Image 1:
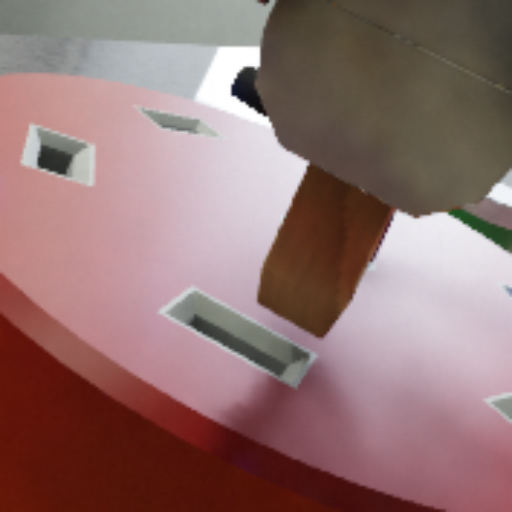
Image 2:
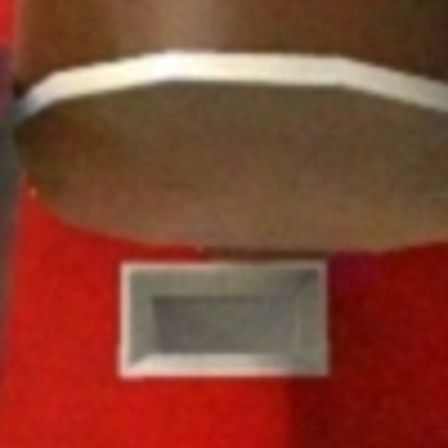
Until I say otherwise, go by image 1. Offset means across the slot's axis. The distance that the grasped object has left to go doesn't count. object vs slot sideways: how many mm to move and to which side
3.6 mm, left
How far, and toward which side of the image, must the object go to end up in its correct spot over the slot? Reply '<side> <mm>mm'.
left 3.6mm
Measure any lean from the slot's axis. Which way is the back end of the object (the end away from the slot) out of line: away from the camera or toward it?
Toward it
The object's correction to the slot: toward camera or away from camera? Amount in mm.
Toward camera, 4.0 mm.
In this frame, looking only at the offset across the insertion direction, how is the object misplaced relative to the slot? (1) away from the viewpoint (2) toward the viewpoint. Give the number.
1
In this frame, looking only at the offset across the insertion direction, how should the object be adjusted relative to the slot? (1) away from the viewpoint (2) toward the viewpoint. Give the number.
2
